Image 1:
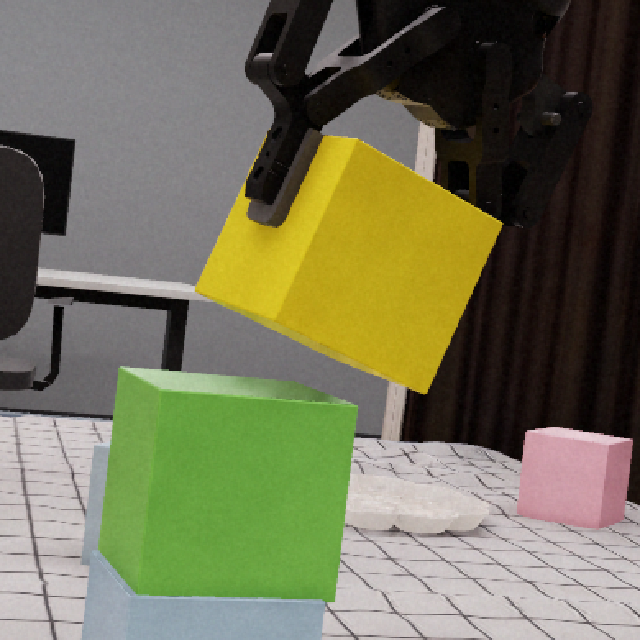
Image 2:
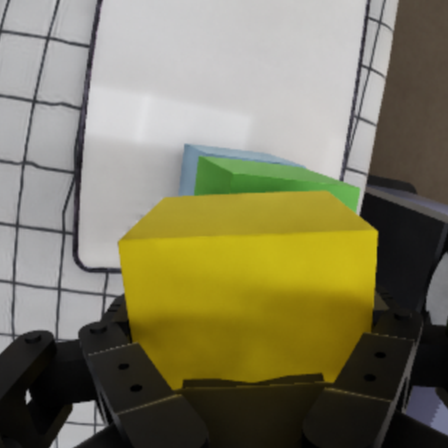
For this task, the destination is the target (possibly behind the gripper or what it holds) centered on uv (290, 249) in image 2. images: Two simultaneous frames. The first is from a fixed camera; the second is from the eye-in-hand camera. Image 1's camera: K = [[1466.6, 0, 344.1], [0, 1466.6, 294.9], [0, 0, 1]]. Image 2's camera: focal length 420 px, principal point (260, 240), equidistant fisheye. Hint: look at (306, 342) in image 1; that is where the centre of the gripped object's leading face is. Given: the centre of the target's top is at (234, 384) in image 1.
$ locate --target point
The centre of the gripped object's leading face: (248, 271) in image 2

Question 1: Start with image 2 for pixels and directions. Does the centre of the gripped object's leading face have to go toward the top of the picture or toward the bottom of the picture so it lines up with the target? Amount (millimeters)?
1 mm up
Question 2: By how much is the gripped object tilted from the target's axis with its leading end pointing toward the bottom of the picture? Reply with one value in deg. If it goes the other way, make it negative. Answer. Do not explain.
3
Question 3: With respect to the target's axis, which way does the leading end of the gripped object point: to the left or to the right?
right
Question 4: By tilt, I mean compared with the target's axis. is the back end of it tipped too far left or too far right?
left
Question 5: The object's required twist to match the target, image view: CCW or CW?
CW
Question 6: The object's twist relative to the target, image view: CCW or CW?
CCW
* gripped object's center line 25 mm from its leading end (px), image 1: (334, 281)
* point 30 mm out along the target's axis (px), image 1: (243, 302)
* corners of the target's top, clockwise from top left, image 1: (117, 365), (296, 380), (360, 404), (160, 389)
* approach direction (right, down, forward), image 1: [-0.11, 0.99, 0.03]
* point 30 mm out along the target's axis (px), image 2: (319, 270)
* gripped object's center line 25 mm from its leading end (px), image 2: (250, 293)
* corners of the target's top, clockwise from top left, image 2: (232, 172), (362, 186), (336, 309), (214, 314)
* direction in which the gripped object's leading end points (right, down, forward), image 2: [-0.04, -0.27, 0.96]
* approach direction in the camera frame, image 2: [-0.36, -0.30, 0.88]
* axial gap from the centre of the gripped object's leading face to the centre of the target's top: 17 mm
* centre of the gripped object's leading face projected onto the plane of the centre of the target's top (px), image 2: (236, 258)
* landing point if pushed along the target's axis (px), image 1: (301, 388)
